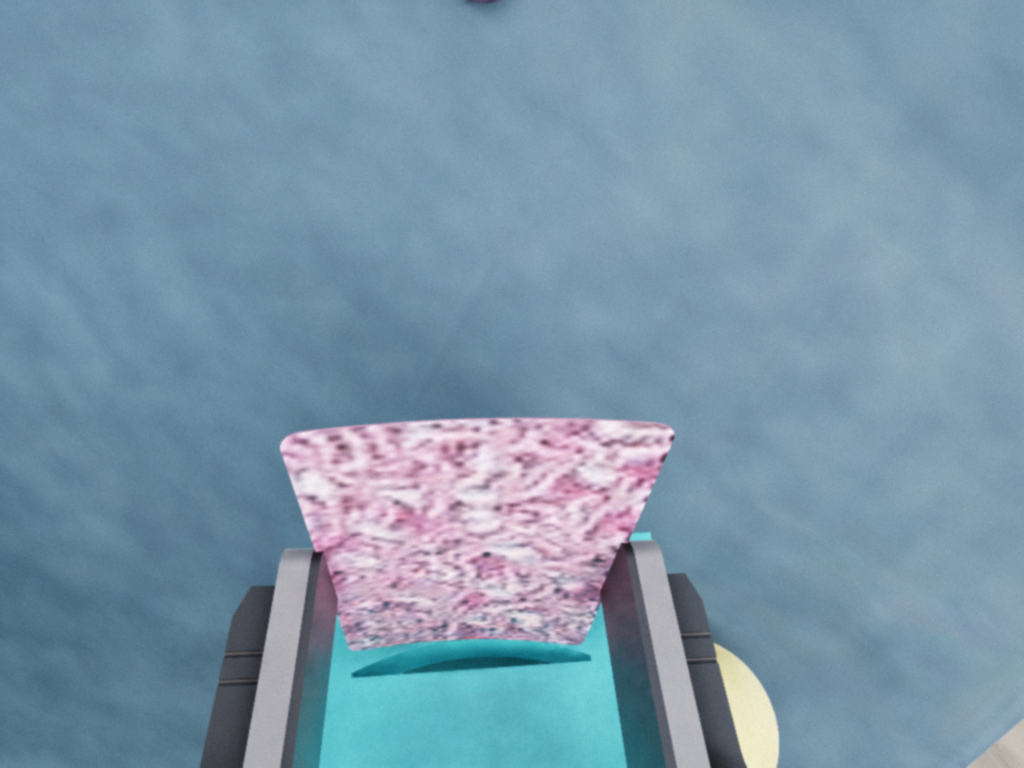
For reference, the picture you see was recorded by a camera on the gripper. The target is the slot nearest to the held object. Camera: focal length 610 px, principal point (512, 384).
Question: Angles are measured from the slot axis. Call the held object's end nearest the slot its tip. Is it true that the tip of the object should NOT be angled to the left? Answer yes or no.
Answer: yes
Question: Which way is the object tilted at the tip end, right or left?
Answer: Left
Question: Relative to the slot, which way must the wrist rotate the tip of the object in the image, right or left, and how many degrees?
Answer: Right, 6 degrees
